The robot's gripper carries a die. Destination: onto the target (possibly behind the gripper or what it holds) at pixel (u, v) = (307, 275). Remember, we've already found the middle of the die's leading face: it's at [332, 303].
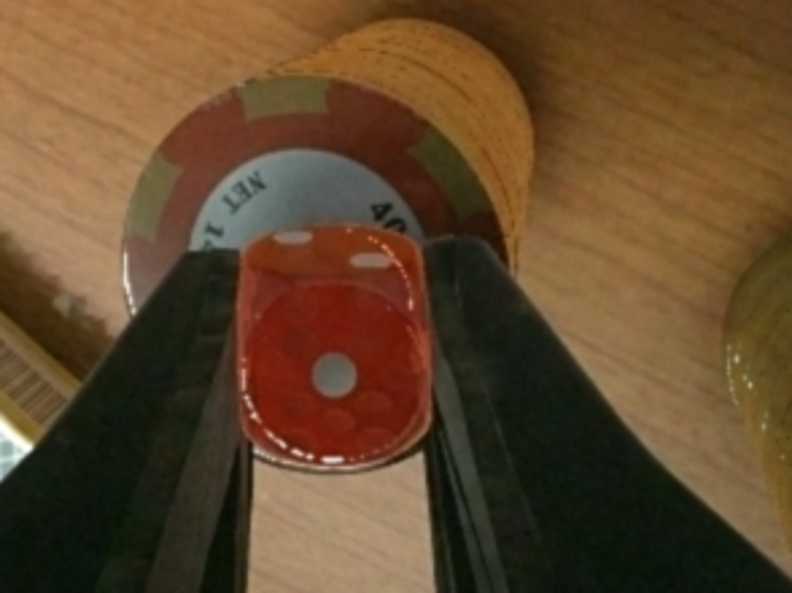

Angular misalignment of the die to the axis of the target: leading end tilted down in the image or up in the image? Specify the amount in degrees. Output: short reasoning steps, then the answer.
Leading end at [332, 303]
10 mm back along its center line: [333, 345]
If it were straight, that would be at [307, 342]
The difference has a component of 2.4 px down in the image
At about 11.42 px/mm, that's 2.4 / 11.42 = 0.2 mm
Its rear end leans asin(0.2 / 10) = 1° that way, so its leading end points up in the image
Answer: up, 1°

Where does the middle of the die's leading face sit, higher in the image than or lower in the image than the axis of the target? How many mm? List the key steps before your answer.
Leading end at [332, 303], target at [307, 275]
Gap along the axis ≈ 2.1 mm
Pushed straight on, it lands at [337, 296]
Its miss has a component of 18.0 px down in the image
Scale that way ≈ 10.09 px/mm
Offset = 18.0 / 10.09 = 1.8 mm
Answer: lower, 1.8 mm

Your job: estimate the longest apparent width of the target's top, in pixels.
412 px

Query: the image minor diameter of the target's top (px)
377 px

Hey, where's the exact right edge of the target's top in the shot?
[512, 292]

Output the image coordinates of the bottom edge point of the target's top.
[307, 474]

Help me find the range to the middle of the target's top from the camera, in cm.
10.9 cm
